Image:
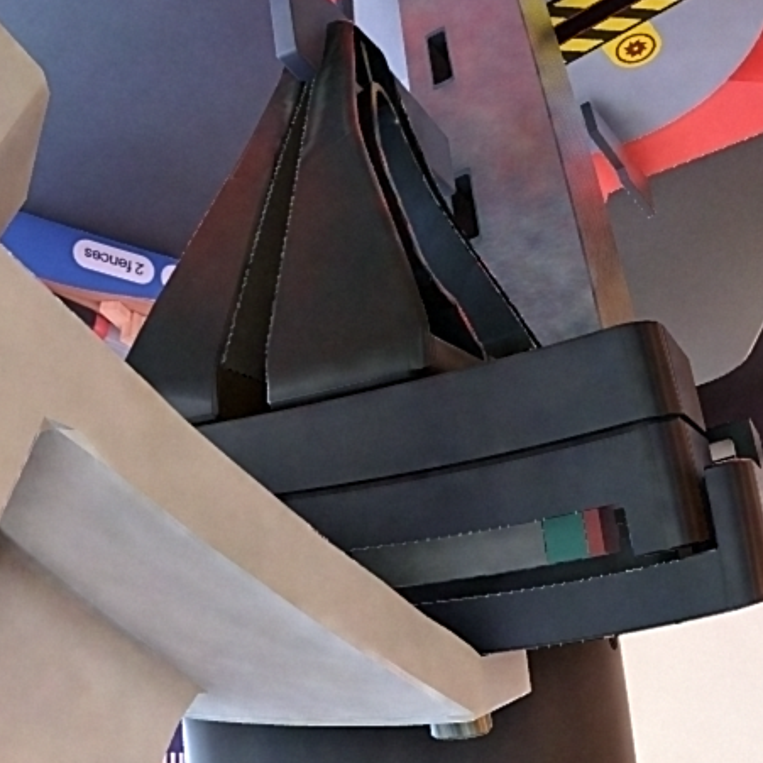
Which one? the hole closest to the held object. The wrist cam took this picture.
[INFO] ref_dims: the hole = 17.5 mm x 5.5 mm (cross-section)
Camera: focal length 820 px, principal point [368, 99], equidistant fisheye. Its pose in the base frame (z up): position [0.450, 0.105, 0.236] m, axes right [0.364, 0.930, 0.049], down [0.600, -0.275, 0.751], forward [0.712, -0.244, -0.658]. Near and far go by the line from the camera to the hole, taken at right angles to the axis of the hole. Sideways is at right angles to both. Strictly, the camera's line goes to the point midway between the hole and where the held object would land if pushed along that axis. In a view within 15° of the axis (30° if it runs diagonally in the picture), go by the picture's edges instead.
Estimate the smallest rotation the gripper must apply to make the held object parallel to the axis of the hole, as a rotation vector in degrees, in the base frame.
[0, -2, 5]
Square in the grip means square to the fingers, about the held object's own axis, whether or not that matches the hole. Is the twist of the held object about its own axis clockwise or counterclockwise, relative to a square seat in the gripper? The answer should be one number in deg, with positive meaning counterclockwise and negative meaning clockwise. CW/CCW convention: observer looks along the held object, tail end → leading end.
+0.6
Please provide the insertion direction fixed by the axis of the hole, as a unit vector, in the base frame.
[0.97, 0.22, 0.00]
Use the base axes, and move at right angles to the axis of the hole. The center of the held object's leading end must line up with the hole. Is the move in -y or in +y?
-y
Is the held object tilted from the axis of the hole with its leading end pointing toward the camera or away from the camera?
Away
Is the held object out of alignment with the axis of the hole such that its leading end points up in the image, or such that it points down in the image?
Down
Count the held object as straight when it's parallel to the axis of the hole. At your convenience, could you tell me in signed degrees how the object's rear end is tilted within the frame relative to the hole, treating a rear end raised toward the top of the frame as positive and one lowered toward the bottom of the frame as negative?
+2.9°
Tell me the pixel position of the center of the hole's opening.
[463, 207]
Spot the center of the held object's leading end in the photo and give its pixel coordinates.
[445, 168]
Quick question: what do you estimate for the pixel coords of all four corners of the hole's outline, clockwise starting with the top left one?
[448, 181], [468, 172], [479, 235], [457, 244]
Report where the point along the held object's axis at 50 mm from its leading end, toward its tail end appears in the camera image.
[323, 35]
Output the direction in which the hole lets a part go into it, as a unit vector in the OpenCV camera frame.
[0.56, 0.52, 0.64]
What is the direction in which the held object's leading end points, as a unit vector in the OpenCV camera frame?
[0.49, 0.53, 0.69]
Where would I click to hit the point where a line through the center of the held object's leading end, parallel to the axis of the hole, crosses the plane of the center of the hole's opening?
[470, 192]
